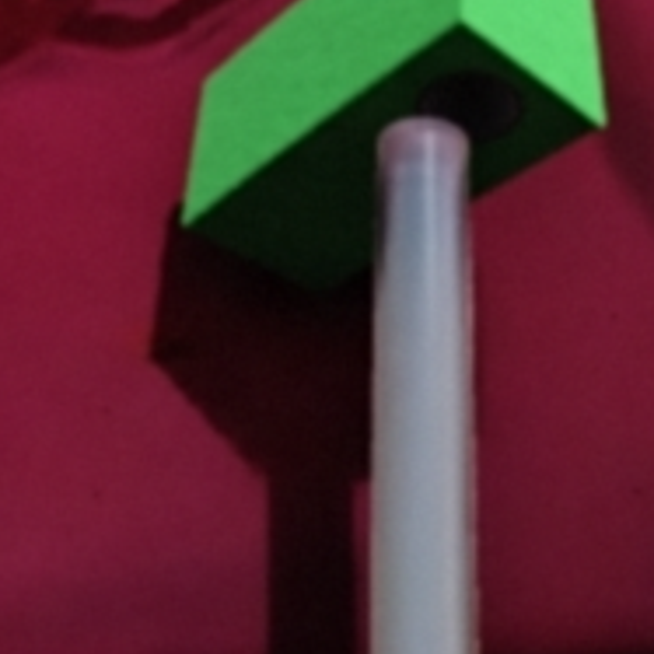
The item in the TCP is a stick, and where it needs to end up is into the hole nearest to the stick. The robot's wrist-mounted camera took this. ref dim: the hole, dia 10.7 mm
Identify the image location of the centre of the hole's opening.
[469, 108]

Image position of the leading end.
[422, 143]

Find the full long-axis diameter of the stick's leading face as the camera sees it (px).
90

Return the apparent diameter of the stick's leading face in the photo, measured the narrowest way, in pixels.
50

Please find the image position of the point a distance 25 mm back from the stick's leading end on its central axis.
[422, 344]

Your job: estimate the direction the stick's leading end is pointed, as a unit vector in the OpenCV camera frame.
[-0.01, -0.95, 0.30]

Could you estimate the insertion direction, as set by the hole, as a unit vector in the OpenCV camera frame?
[0.00, -0.91, 0.41]

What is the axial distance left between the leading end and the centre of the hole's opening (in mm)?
3.8

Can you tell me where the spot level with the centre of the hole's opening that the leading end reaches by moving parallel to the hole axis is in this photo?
[423, 118]

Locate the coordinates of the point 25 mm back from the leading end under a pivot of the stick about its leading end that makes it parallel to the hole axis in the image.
[420, 331]

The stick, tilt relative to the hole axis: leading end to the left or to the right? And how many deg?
0.5 degrees left

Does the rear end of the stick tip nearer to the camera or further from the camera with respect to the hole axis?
further

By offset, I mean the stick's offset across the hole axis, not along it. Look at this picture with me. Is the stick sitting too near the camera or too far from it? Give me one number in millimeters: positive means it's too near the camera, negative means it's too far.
-1.7 mm

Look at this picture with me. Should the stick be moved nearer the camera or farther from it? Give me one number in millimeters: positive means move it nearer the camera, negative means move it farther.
+1.7 mm
